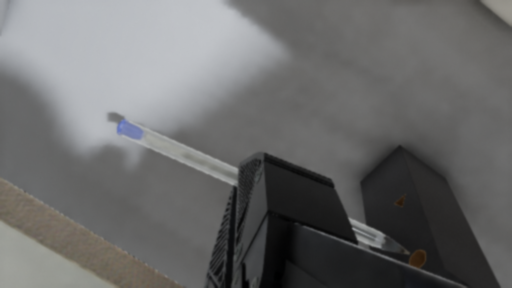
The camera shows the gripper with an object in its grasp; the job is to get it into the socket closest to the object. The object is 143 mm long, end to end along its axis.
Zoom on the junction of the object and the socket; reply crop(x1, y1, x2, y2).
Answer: crop(350, 178, 460, 288)
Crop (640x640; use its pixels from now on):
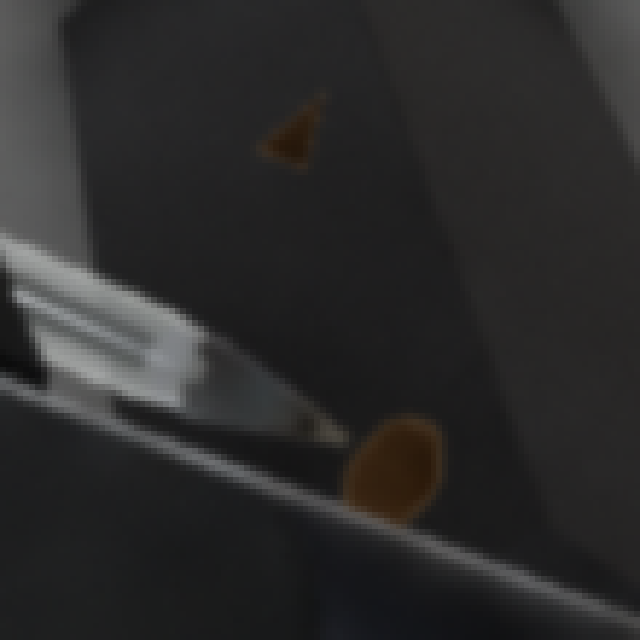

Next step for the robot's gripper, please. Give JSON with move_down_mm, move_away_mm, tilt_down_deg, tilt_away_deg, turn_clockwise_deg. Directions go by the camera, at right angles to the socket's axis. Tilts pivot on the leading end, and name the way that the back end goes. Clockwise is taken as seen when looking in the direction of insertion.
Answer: {"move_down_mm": 0.2, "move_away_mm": -4.2, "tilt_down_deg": -10, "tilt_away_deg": -7, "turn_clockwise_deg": 0}
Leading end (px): (343, 439)
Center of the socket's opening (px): (392, 474)
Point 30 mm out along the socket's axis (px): (91, 270)
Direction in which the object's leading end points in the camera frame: [0.91, 0.41, 0.03]
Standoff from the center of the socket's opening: 0.0022 m
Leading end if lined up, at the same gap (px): (371, 460)
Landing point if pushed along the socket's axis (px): (364, 453)
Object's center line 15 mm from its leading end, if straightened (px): (197, 340)
